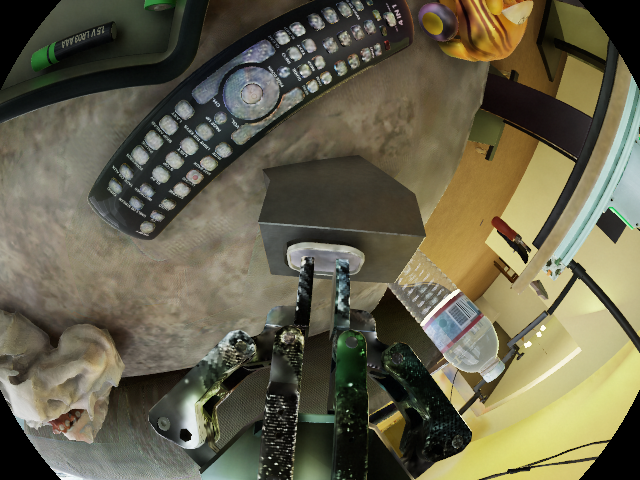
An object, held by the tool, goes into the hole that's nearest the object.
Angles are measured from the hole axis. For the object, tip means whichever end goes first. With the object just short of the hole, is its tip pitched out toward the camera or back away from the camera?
Out toward the camera

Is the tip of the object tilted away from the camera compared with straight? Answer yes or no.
no

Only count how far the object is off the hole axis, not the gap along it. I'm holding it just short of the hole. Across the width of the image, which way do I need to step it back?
To the left.

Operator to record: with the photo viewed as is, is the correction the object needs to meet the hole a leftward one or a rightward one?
Leftward

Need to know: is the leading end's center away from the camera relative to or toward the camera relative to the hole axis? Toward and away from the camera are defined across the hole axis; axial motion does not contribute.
Toward

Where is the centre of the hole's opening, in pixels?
[320, 258]

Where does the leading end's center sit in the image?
[325, 258]

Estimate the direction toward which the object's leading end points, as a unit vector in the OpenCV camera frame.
[0.08, -0.88, 0.47]

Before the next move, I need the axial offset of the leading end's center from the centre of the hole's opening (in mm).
3 mm

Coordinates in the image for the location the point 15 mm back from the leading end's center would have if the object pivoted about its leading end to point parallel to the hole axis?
[323, 283]

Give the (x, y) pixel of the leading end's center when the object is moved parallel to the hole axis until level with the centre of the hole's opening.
[325, 253]

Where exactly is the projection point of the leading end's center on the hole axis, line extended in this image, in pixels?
[319, 263]
